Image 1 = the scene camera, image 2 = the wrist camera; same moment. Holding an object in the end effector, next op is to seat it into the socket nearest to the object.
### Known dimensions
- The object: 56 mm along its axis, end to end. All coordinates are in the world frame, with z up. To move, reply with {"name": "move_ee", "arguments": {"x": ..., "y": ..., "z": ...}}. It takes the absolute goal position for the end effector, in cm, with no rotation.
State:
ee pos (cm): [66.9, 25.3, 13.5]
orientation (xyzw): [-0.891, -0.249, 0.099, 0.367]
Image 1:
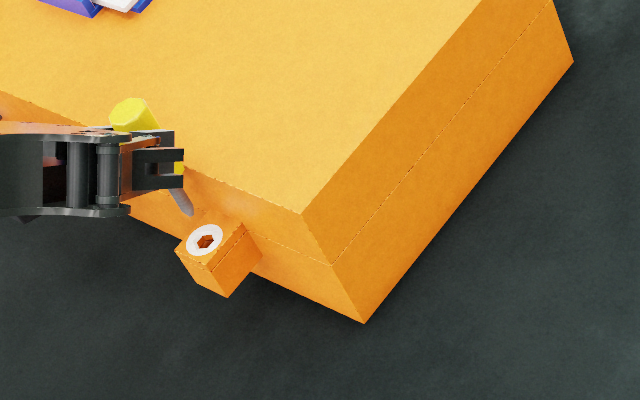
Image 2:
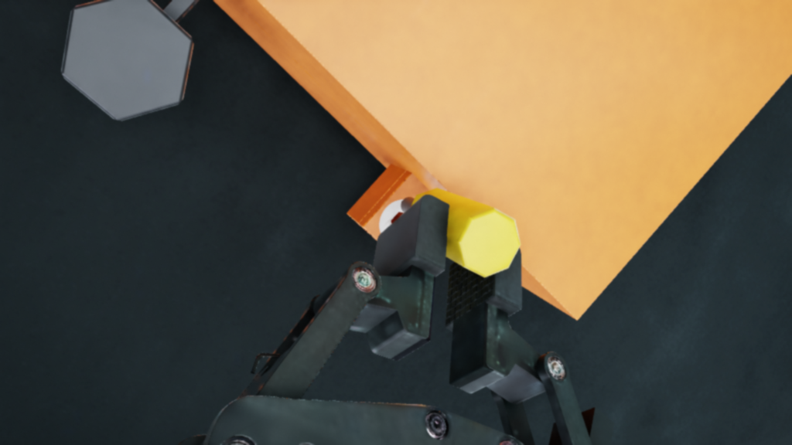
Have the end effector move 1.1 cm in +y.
{"name": "move_ee", "arguments": {"x": 66.9, "y": 26.4, "z": 13.5}}
